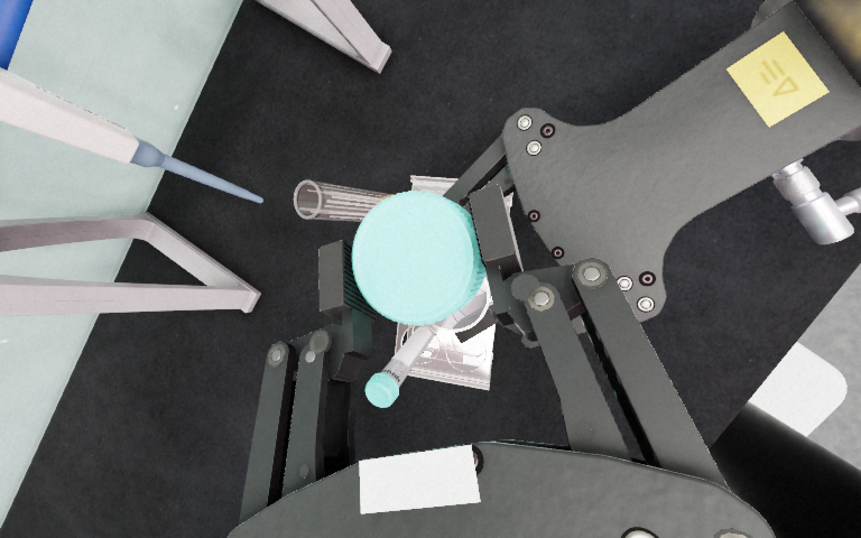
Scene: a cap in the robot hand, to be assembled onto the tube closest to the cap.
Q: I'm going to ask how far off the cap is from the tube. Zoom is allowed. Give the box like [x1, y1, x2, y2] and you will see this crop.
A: [280, 140, 570, 430]
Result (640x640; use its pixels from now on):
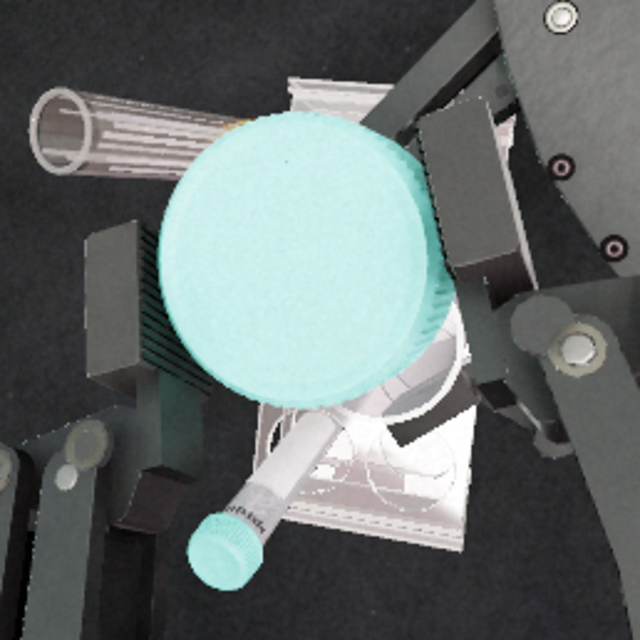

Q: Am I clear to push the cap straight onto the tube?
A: No. Swing the cap's back end 4° right, pivoting on its leading end. Shift the cap 2.7 mm right and 13.9 mm toward the bottom of the picture. Then push it straight on.
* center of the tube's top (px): [378, 340]
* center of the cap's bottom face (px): [323, 260]
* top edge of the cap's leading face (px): [323, 124]
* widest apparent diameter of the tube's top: 170 px
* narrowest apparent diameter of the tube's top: 165 px
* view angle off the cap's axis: 16°
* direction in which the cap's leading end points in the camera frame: [0.27, -0.04, 0.96]
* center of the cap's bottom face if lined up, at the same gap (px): [344, 370]
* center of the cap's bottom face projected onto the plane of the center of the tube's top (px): [362, 256]
